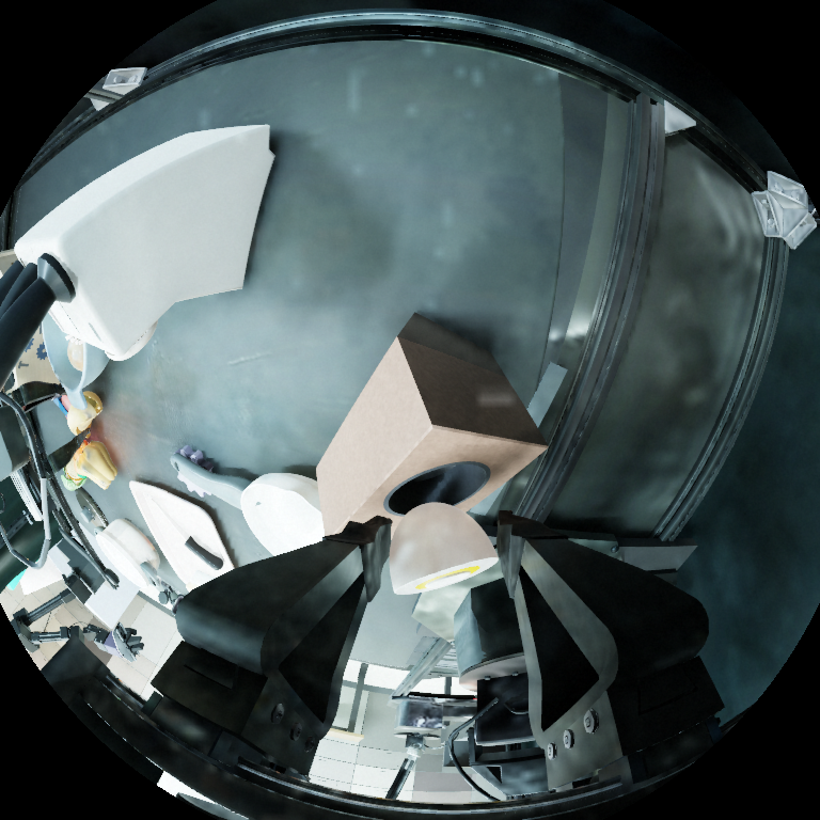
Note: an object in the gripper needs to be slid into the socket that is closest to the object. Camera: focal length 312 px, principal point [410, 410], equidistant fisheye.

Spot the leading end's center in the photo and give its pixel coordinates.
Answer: [423, 507]
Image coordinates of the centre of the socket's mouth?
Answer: [438, 492]
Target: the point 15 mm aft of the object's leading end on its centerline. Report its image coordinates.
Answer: [435, 543]
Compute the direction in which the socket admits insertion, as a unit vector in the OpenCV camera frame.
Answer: [-0.26, -0.74, 0.62]
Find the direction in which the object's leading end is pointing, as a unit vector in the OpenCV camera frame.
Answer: [-0.26, -0.72, 0.64]
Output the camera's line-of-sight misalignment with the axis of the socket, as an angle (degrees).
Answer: 68
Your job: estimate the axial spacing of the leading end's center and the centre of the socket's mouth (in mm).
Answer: 3.6
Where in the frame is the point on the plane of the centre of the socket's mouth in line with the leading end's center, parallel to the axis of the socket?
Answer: [420, 498]
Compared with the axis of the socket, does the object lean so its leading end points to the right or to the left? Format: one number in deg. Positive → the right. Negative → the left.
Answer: 0
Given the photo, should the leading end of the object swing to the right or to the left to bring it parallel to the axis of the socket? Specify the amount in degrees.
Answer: 0 deg
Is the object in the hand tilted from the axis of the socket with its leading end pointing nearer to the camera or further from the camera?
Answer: Further
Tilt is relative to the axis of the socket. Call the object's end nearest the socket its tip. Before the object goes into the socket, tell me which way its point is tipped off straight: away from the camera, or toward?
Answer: Away
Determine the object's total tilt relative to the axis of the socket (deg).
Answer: 2
